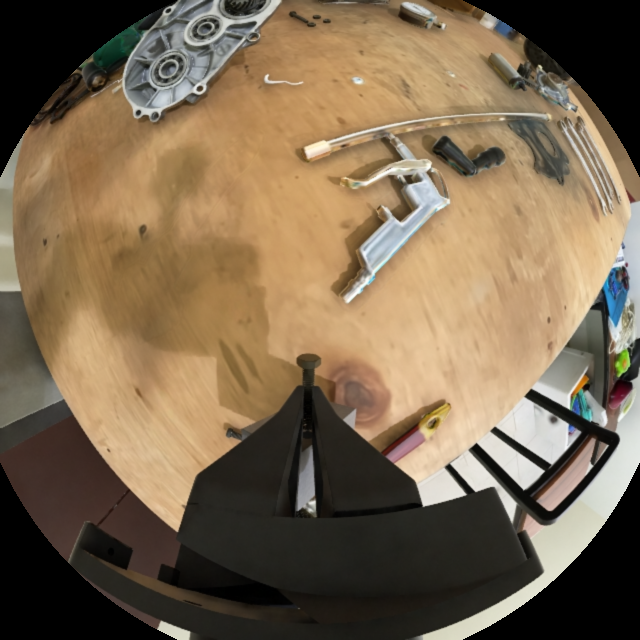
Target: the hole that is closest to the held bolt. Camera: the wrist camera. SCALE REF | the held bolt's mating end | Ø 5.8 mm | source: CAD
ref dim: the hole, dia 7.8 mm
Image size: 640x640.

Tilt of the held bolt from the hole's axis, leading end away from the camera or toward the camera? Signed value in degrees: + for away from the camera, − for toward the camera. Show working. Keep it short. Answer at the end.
If it were straight, the held bolt would be seen about 60° from end-on
It's seen about 52° from end-on
Its tail end leans 60 - 52 = 8° toward the camera, so its leading end points away from the camera
Final answer: +8
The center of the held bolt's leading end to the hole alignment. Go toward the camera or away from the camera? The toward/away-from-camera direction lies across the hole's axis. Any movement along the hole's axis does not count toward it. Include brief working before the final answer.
Leading end at (307, 427), hole at (307, 434)
Gap along the axis ≈ 3.5 mm
Pushed straight in, it lands at (307, 433)
Its miss has a component of 1.5 px away from the camera
Scale that way ≈ 0.95 px/mm
Offset = 1.5 / 0.95 = 1.6 mm
Final answer: toward
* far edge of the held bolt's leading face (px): (307, 424)
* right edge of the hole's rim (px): (315, 435)
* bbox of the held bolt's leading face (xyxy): [301, 424, 313, 431]
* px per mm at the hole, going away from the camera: 1.0
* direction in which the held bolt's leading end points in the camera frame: [-0.04, 0.97, 0.22]
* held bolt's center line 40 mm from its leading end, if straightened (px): (309, 355)
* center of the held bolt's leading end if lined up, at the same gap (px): (307, 429)
